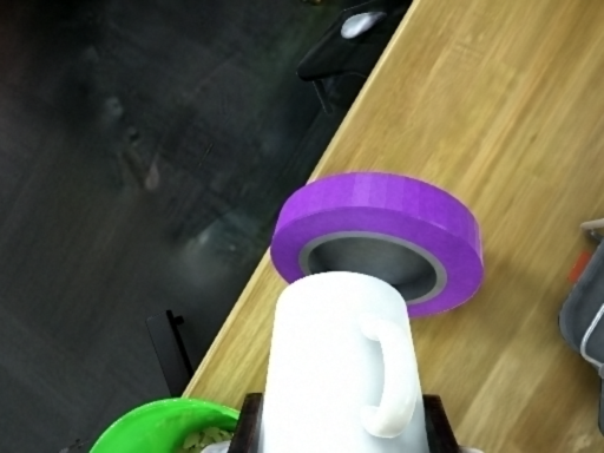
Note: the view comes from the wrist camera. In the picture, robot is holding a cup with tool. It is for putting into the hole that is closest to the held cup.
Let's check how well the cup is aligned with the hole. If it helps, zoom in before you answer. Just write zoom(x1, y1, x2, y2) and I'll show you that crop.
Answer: zoom(190, 163, 480, 453)
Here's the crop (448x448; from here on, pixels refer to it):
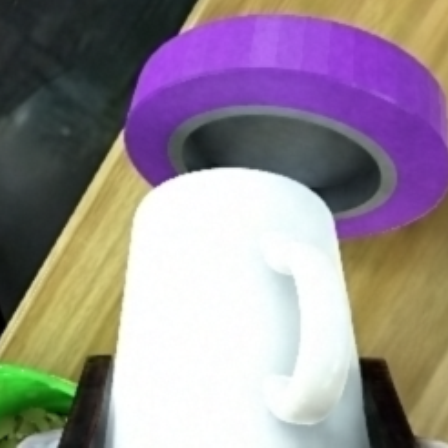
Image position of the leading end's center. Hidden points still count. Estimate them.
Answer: (232, 214)
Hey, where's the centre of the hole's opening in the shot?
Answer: (278, 170)
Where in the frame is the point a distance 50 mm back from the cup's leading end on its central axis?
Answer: (237, 364)
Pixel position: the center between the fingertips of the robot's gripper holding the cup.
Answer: (234, 367)
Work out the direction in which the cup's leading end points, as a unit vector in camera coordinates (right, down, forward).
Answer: [0.04, -0.75, 0.66]
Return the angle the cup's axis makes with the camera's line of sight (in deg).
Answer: 59°
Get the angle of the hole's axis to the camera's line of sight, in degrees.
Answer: 60°
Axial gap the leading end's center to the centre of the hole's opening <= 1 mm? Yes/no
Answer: no
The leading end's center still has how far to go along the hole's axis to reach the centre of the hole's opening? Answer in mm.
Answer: 16.0 mm
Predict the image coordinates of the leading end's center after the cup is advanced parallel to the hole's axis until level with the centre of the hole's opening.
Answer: (239, 174)
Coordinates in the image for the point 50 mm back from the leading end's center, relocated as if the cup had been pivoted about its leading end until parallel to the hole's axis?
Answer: (207, 366)
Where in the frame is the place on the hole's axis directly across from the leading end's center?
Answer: (272, 212)
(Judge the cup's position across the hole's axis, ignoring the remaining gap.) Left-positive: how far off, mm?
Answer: 13.2 mm
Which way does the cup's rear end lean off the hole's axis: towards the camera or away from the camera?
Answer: towards
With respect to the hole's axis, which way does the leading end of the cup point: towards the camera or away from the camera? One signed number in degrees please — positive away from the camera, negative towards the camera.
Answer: 6
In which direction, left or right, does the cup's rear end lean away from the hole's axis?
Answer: right
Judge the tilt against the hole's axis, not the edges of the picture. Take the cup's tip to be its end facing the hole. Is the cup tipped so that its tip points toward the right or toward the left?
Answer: Its tip points toward the left.
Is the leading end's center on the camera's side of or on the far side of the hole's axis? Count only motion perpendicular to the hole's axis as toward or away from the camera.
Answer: far side
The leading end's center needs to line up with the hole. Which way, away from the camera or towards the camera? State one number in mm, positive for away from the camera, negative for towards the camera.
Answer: -6.6
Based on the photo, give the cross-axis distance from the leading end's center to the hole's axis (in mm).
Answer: 14.8 mm
